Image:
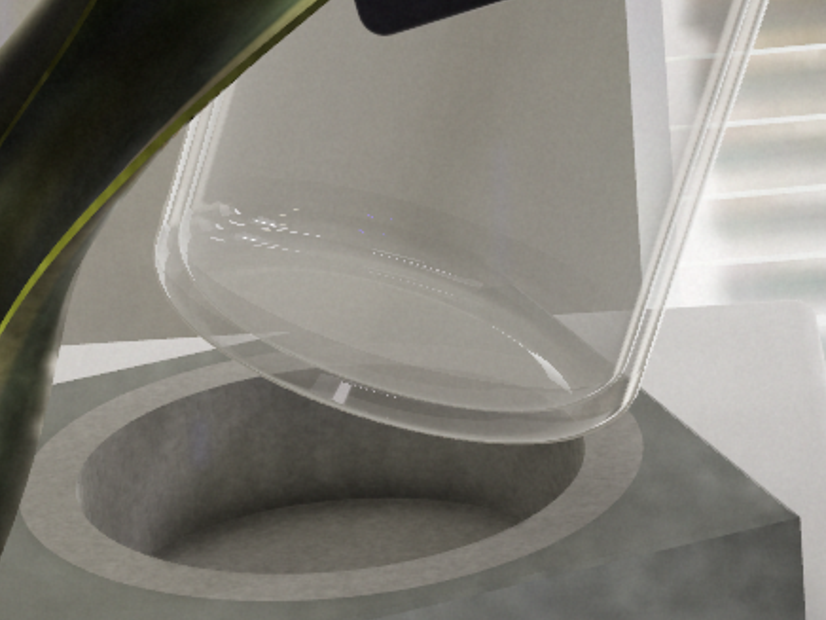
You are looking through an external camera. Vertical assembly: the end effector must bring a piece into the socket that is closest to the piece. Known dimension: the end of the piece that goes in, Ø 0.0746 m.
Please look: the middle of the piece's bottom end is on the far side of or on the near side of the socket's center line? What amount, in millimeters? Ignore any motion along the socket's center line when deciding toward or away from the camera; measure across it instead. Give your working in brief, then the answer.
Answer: Lower end at [385, 349], socket at [329, 463]
Gap along the axis ≈ 17.2 mm
Pushed straight in, it lands at [395, 455]
Its miss has a component of 1.9 px to the far side
Scale that way ≈ 2.69 px/mm
Offset = 1.9 / 2.69 = 0.7 mm
Final answer: 0.7 mm to the far side
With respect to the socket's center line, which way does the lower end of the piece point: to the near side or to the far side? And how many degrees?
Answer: 2° to the near side
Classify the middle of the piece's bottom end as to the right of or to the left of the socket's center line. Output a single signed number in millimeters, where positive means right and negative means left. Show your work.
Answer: Lower end at [385, 349], socket at [329, 463]
Gap along the axis ≈ 17.2 mm
Pushed straight in, it lands at [395, 455]
Its miss has a component of 66.1 px right
Scale that way ≈ 6.72 px/mm
Offset = 66.1 / 6.72 = 9.8 mm
Final answer: 9.8
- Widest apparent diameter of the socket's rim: 510 px
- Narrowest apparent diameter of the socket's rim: 204 px
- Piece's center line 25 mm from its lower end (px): [433, 193]
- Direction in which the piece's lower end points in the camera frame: [-0.27, 0.91, 0.33]
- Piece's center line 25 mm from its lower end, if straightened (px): [371, 190]
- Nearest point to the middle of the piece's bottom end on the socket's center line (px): [319, 357]
